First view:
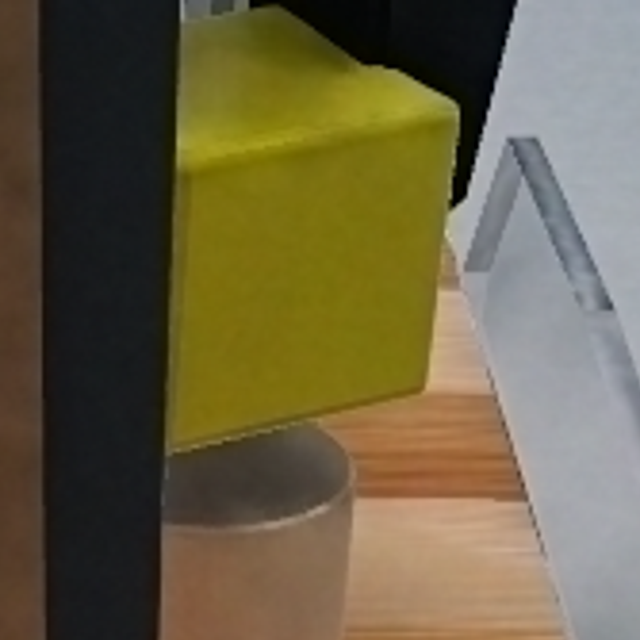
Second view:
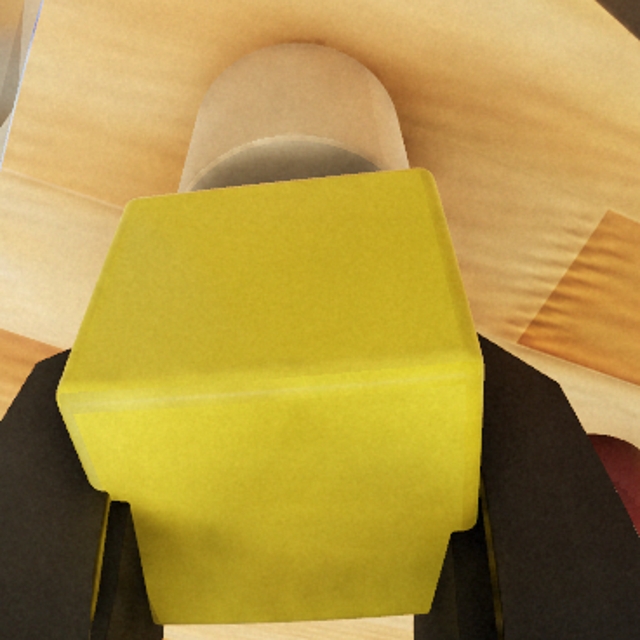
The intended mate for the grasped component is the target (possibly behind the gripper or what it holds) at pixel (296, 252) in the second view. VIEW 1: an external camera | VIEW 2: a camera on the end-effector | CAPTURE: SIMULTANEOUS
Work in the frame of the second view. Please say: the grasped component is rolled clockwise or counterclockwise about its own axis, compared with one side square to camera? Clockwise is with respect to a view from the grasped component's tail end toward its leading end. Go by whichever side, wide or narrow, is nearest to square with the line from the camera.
Counterclockwise
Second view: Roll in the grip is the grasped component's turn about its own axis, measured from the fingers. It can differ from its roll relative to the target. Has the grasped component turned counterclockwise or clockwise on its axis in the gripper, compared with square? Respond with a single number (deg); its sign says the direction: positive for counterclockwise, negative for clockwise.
8
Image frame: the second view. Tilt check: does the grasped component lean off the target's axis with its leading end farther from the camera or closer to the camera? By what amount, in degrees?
Farther, 1°
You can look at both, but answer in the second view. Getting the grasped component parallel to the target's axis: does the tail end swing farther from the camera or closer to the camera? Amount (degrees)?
Farther, 1°
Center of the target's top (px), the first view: (201, 459)
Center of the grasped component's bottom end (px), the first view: (207, 367)
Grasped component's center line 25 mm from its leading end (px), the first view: (227, 113)
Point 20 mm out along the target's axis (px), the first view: (213, 263)
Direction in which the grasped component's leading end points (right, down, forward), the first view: [0.03, 0.85, 0.53]
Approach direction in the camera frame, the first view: [0.04, 0.86, 0.51]
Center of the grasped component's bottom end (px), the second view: (295, 305)
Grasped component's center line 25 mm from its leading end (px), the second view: (289, 492)
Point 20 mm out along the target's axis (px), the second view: (294, 374)
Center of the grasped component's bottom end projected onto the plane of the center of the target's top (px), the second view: (296, 253)
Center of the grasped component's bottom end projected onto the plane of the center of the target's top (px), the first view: (201, 459)
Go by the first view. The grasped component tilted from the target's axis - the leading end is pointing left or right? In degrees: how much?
Left, 1°
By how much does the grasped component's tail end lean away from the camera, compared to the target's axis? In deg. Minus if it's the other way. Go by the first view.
-1
